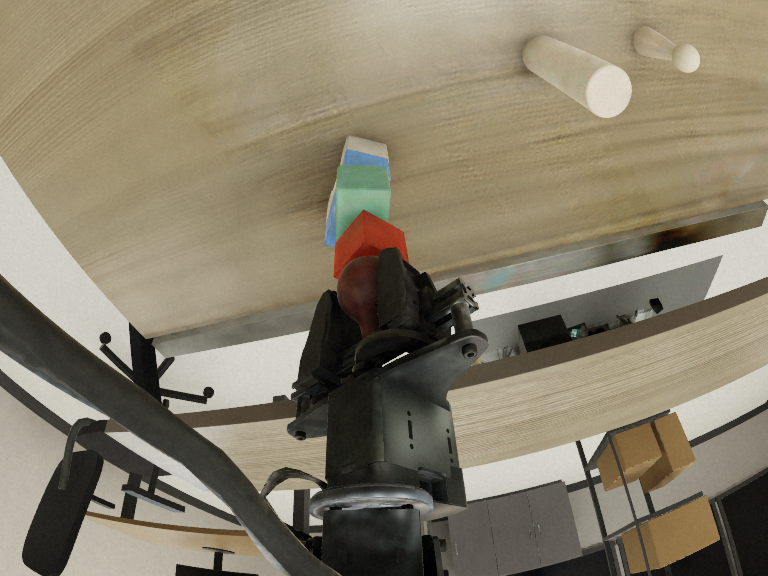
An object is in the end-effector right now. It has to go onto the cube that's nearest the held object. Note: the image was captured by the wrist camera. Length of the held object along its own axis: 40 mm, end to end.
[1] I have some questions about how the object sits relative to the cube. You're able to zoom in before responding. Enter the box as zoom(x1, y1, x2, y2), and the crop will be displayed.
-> zoom(260, 220, 440, 400)
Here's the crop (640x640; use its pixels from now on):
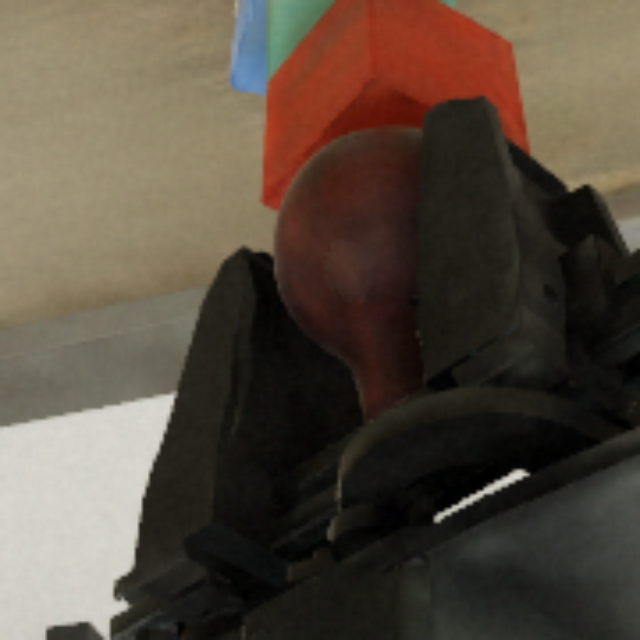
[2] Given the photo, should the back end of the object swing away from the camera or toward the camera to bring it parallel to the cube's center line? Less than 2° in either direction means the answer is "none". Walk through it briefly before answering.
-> If it were straight, the object would be seen about 43° from end-on
It's seen about 43° from end-on
Its back end leans 43 - 43 = 0°
Answer: none
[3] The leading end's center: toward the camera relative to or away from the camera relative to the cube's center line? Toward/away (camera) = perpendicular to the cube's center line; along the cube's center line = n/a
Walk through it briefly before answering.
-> Leading end at (391, 202), cube at (393, 185)
Gap along the axis ≈ 5.5 mm
Pushed straight on, it lands at (390, 176)
Its miss has a component of 8.9 px toward the camera
Scale that way ≈ 5.23 px/mm
Offset = 8.9 / 5.23 = 1.7 mm
Answer: Toward
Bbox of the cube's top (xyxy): [255, 73, 535, 282]
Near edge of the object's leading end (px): (387, 122)
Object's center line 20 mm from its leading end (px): (395, 308)
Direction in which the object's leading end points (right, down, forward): [-0.05, -0.70, 0.71]
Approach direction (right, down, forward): [-0.06, -0.70, 0.71]
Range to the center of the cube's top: 19.8 cm
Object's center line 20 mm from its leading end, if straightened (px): (396, 307)
